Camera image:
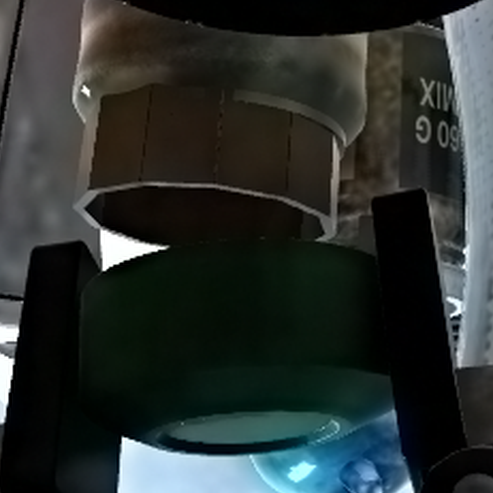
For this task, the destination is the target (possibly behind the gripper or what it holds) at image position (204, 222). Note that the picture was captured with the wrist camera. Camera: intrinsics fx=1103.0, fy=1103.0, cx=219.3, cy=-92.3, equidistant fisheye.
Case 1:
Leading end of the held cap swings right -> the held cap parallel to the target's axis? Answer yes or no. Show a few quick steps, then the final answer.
Leading end at [239, 297]
10 mm back along its center line: [243, 370]
If it were straight, that would be at [232, 372]
The difference has a component of 10.7 px right
At about 7.97 px/mm, that's 10.7 / 7.97 = 1.3 mm
Its tail end leans asin(1.3 / 10) = 7° that way, so its leading end points left
Answer: yes

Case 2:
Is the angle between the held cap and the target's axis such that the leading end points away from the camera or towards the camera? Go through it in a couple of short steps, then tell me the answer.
If it were straight, the held cap would be seen about 78° from end-on
It's seen about 70° from end-on
Its tail end leans 78 - 70 = 8° towards the camera, so its leading end points away from the camera
Answer: away

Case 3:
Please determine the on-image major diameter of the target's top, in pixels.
258

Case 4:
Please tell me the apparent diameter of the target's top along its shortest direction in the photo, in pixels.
69

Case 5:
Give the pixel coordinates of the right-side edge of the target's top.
[335, 233]

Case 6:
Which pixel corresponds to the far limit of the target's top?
[203, 254]

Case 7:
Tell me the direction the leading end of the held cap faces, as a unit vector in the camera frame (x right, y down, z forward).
[-0.05, -0.77, 0.64]

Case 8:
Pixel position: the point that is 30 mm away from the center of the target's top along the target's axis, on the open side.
[182, 444]

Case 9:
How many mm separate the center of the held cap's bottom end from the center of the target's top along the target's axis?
10.2 mm

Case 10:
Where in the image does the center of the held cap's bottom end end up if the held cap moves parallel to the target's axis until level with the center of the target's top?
[245, 222]
